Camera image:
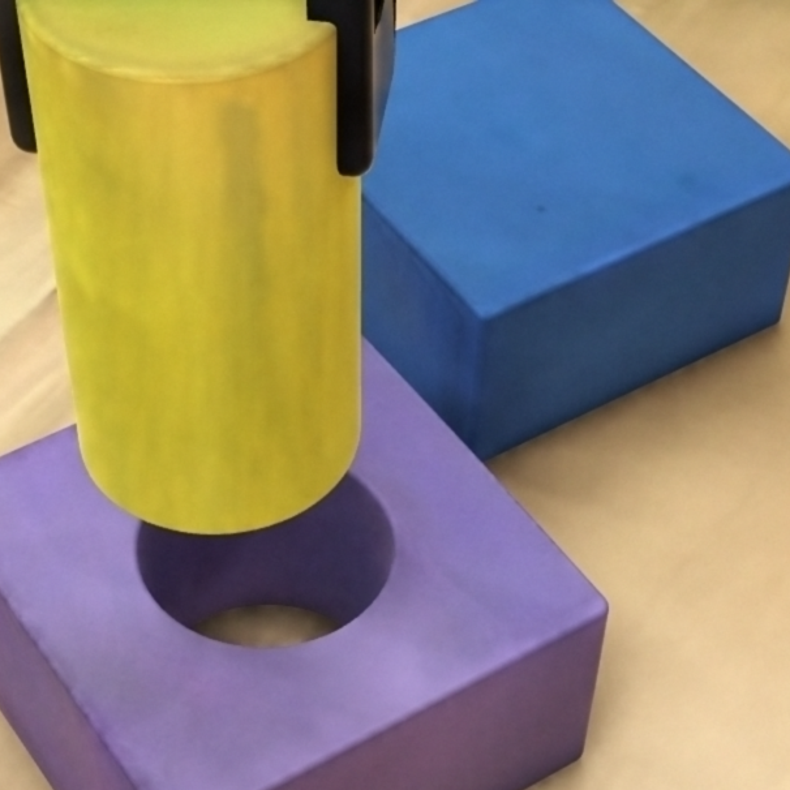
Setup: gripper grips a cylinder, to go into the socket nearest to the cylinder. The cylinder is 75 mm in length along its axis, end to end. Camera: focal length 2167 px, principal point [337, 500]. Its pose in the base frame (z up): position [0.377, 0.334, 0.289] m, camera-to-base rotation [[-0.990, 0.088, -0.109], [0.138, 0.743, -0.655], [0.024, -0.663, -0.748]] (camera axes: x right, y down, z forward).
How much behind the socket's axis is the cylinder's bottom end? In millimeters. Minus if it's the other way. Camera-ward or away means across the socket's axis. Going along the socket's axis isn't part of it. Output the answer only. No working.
-9.3
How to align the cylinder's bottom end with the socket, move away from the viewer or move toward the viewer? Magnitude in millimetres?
away, 9.3 mm
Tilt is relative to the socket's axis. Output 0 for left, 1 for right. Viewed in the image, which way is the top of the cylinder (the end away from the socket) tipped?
0
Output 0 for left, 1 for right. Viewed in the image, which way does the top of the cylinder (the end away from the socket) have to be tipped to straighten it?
1
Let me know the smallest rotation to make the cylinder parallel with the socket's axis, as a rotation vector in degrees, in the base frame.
[0, -2, 0]
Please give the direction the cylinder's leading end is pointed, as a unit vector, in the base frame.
[-0.03, 0.00, -1.00]
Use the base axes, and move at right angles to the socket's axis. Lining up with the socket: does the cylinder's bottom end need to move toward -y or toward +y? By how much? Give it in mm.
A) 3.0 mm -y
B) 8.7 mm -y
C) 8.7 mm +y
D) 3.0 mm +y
B
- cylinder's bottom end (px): [220, 430]
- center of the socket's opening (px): [265, 544]
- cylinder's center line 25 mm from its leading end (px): [211, 297]
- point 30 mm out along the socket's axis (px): [265, 406]
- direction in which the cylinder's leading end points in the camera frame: [0.01, 0.66, 0.75]
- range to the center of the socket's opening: 32.8 cm
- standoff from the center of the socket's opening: 35.0 mm
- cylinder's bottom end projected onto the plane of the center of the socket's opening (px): [224, 592]
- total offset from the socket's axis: 11.3 mm
